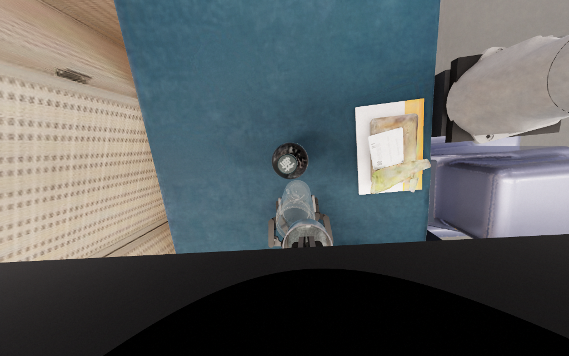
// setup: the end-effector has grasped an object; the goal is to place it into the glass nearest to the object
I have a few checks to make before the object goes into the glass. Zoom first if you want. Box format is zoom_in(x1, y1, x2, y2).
zoom_in(260, 140, 370, 250)
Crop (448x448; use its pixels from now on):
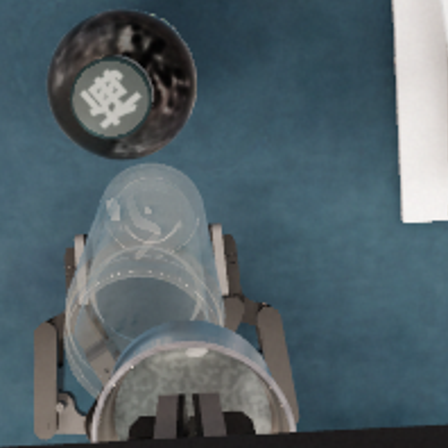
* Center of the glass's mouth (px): (142, 343)
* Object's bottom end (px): (190, 402)
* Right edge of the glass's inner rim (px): (213, 346)
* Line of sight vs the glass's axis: 27°
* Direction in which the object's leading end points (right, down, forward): [0.11, -0.09, 0.99]
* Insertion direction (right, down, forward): [0.10, -0.19, 0.98]
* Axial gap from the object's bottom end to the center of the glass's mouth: 70.6 mm
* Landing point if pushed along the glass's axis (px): (185, 301)
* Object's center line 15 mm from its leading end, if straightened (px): (192, 434)

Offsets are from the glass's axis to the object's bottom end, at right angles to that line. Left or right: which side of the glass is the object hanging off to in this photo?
right

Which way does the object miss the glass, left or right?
right

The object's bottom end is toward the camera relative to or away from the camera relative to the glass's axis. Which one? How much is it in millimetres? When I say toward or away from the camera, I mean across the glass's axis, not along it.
Toward, 18.0 mm

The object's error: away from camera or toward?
Toward the camera.

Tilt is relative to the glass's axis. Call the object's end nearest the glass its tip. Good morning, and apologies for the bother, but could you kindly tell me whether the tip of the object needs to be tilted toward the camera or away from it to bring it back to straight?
Toward

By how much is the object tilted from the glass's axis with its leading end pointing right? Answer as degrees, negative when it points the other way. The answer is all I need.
1
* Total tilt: 6°
